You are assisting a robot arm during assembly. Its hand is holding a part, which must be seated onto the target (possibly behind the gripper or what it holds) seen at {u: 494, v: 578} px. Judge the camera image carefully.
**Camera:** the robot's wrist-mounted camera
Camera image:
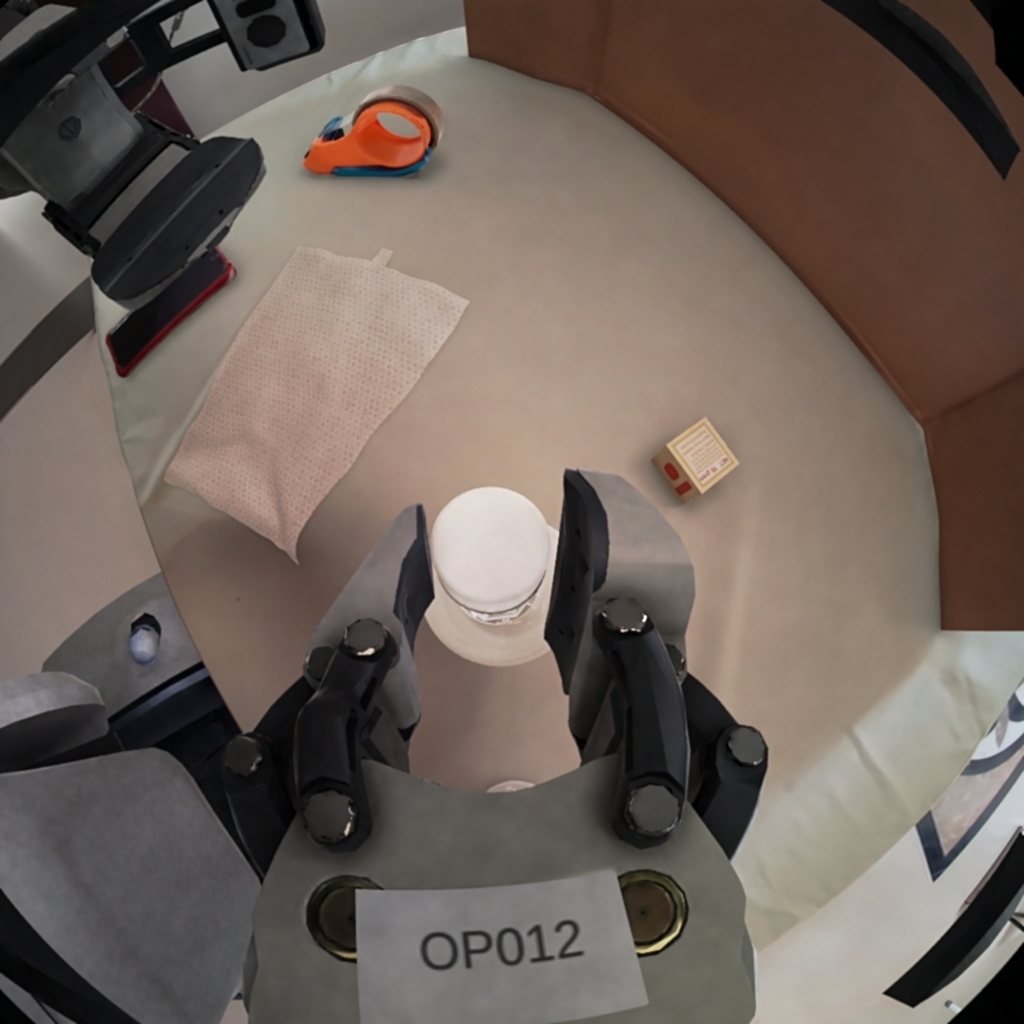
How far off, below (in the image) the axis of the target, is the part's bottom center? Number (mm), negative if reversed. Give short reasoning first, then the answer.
Bottom at (491, 559), target at (494, 578)
Gap along the axis ≈ 6.5 mm
Pushed straight on, it lands at (491, 561)
Its miss has a component of 17.2 px up in the image
Scale that way ≈ 3.3 px/mm
Offset = 17.2 / 3.3 = 5.2 mm
Final answer: -5.2
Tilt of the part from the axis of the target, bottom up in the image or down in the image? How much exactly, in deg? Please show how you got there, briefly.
Bottom at (491, 559)
20 mm back along its center line: (489, 542)
If it were straight, that would be at (488, 553)
The difference has a component of 10.5 px up in the image
At about 3.98 px/mm, that's 10.5 / 3.98 = 2.6 mm
Its upper end leans asin(2.6 / 20) = 7° that way, so its bottom points down in the image
Final answer: Down, 7 degrees
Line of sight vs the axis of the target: 3 degrees
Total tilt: 8 degrees
